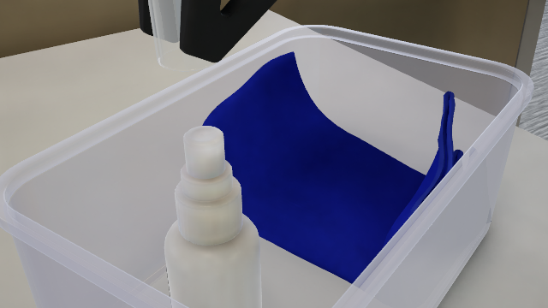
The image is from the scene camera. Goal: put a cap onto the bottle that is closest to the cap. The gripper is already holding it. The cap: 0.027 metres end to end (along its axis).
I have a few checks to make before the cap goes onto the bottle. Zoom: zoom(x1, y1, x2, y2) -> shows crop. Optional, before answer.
zoom(100, 20, 250, 170)
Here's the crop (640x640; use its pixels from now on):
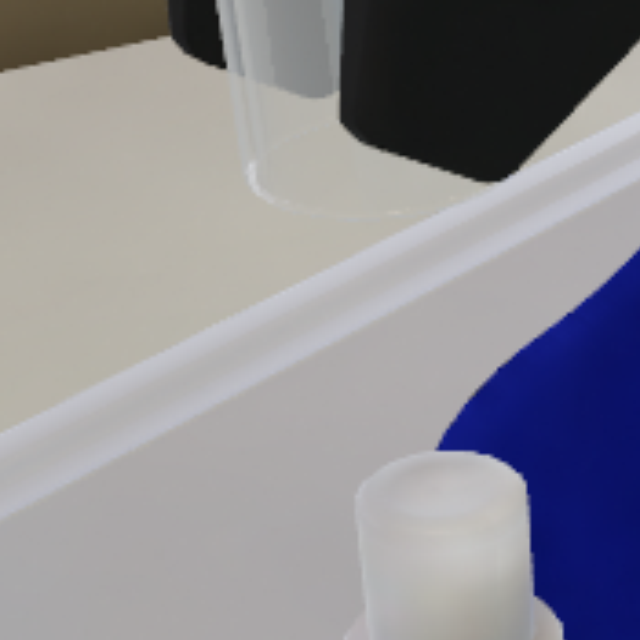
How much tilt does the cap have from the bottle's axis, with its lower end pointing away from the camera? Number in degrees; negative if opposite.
0
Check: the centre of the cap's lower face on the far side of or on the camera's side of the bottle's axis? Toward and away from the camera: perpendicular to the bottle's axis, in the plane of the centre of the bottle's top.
far side
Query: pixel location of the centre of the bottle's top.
(440, 486)
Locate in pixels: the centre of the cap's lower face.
(385, 165)
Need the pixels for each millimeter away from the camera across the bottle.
6.1
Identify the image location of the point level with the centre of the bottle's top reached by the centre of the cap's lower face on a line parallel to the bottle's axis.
(410, 442)
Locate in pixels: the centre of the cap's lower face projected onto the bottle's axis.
(417, 203)
